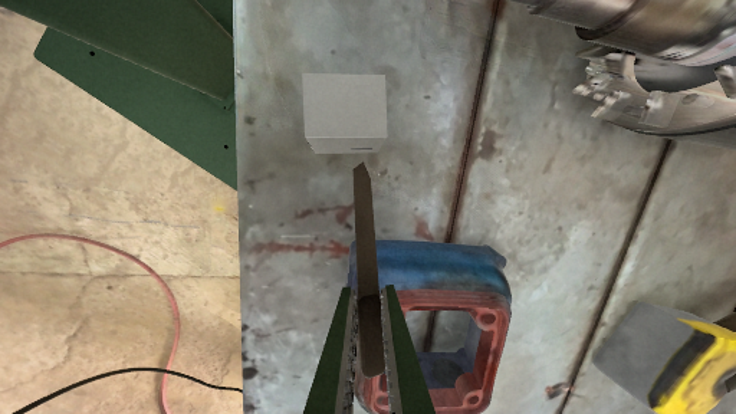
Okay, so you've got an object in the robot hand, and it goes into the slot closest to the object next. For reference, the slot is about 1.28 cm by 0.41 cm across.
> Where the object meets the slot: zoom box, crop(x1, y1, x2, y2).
crop(290, 90, 440, 240)
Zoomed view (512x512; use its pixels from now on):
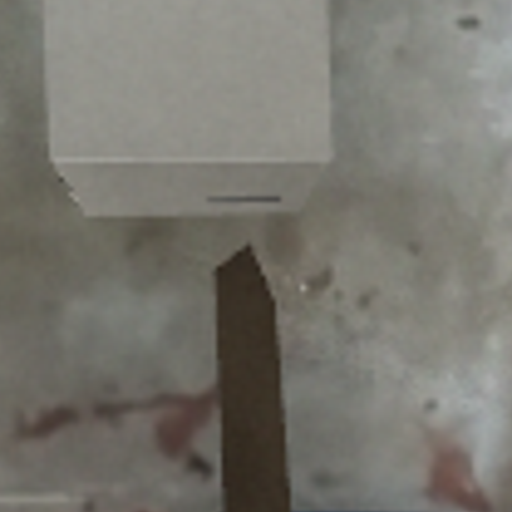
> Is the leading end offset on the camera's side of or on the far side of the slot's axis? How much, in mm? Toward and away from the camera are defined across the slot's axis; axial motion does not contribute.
Hard to tell from this view: probably between 8.0 mm to the camera's side and 6.0 mm to the far side. A closer look or another angle would help.
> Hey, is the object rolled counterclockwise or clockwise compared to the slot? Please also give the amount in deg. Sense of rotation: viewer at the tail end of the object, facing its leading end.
Unclear from this view: probably between 23.0 degrees clockwise and 15.0 degrees counterclockwise. A closer look or another angle would help.
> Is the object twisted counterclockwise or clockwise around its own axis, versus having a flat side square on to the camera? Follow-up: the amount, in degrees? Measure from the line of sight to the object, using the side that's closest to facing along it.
Unclear from this view: somewhere between 47.0 degrees clockwise and 9.0 degrees clockwise. A closer look or another angle would help.
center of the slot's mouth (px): (245, 199)
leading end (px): (243, 243)
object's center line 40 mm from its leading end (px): (257, 484)
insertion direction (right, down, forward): [-0.04, -1.00, -0.01]
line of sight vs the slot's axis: 75.9 degrees
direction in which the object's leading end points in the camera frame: [-0.06, -1.00, -0.02]
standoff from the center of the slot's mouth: 8.2 mm
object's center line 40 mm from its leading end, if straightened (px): (252, 485)
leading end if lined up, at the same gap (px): (247, 247)
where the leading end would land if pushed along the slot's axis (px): (241, 194)
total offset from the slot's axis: 3.7 mm
